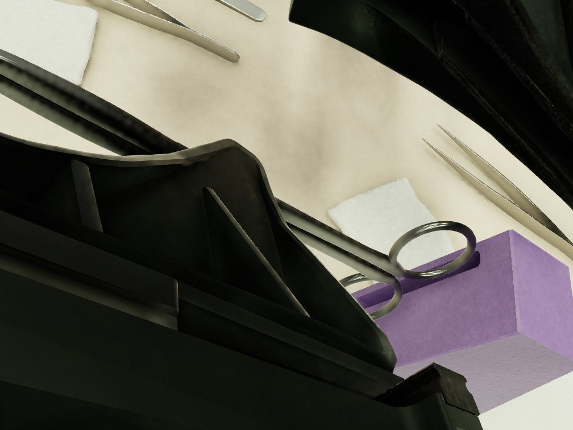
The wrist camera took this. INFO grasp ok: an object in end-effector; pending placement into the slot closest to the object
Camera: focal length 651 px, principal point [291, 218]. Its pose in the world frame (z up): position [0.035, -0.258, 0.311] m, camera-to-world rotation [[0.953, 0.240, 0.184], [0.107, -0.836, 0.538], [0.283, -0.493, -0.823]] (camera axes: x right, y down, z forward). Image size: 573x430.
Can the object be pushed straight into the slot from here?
No. Tilt the object's tail end 9.6° away from the camera, pivoting on its leading end. Twist it 17.5° clockwise, as seen from its tail end. Shift the object 15 mm away from the camera. Then guide it straight in.

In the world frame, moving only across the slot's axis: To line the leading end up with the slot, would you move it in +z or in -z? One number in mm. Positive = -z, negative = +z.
11

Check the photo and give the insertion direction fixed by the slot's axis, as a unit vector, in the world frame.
[0.92, 0.00, -0.39]

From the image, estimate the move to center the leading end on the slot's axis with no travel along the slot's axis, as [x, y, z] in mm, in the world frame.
[-4.4, 9.1, -10.6]

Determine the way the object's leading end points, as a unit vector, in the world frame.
[0.86, 0.11, -0.50]

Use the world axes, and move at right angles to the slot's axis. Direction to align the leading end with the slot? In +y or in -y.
+y

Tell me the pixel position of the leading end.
[421, 289]

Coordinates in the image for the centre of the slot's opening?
[411, 283]

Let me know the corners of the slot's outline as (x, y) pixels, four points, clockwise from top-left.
[354, 298], [479, 249], [480, 265], [353, 313]

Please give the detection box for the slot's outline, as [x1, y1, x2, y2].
[353, 249, 480, 313]

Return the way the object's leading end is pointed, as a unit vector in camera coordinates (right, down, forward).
[0.69, 0.36, 0.63]

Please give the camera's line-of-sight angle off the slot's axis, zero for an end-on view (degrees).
48.9

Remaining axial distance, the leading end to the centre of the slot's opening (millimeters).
8 mm

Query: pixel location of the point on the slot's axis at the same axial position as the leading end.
[397, 276]

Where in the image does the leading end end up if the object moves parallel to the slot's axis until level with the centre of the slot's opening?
[436, 297]
